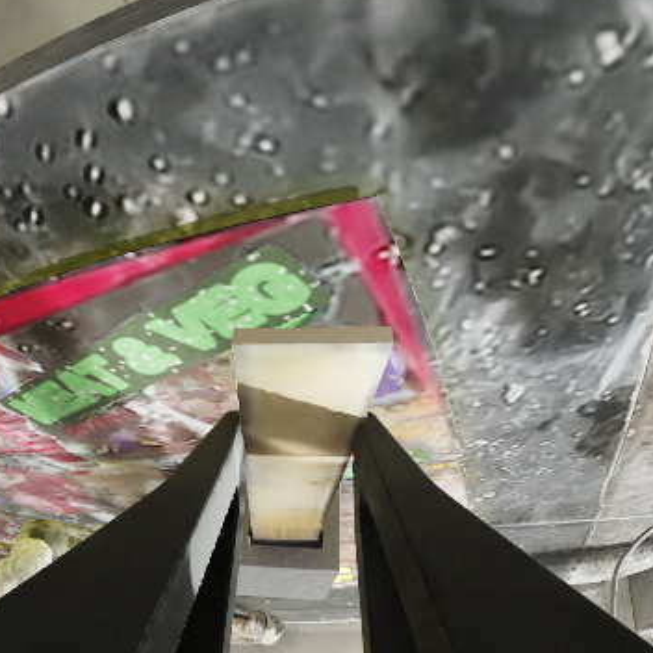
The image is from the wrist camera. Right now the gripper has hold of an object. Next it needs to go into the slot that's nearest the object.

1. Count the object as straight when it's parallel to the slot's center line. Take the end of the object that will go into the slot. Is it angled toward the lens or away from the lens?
Away from the lens

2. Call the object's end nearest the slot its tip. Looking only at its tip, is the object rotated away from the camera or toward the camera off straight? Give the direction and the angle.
Away from the camera, 6°
